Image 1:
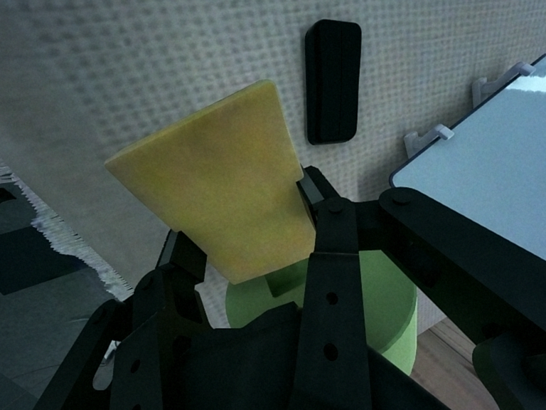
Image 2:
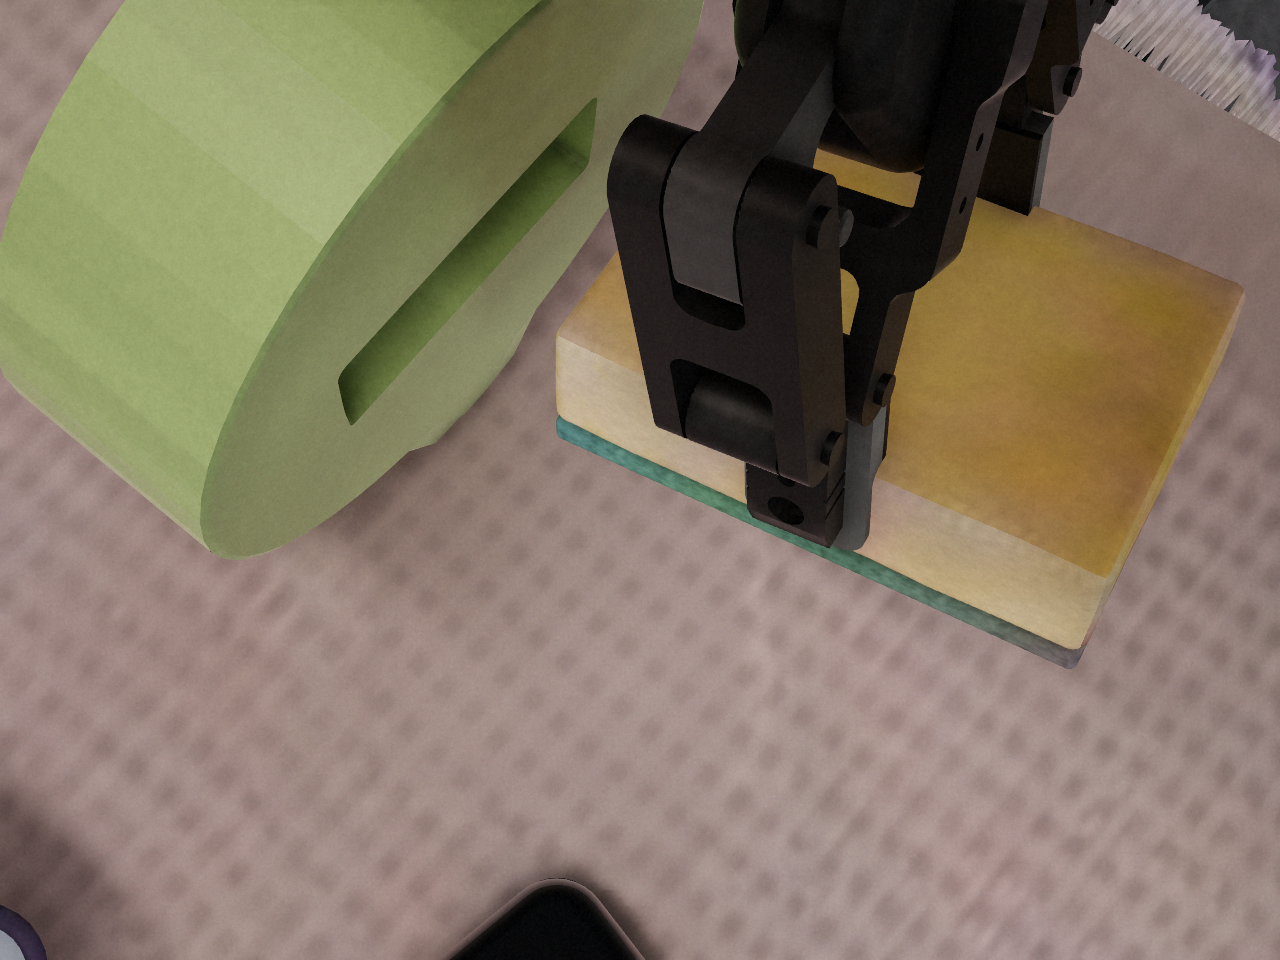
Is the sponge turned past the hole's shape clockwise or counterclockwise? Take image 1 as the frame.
clockwise

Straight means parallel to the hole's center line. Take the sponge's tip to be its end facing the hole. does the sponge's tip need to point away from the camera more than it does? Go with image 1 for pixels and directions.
no

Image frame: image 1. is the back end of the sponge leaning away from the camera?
no

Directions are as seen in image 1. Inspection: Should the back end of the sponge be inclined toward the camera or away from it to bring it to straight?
The back end should be inclined 16° away from the camera.

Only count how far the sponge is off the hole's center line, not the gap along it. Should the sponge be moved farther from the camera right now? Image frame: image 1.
Yes

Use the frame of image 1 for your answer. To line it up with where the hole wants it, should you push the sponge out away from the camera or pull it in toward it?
Push out

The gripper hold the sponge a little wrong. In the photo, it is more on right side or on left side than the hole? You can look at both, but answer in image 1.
Left side

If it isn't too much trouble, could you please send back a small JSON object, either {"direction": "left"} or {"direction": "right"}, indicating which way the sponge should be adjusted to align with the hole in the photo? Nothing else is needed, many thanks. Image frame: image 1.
{"direction": "right"}

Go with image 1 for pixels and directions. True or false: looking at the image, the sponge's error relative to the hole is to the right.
False

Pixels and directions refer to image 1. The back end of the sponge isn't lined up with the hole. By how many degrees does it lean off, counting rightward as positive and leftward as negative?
-7°
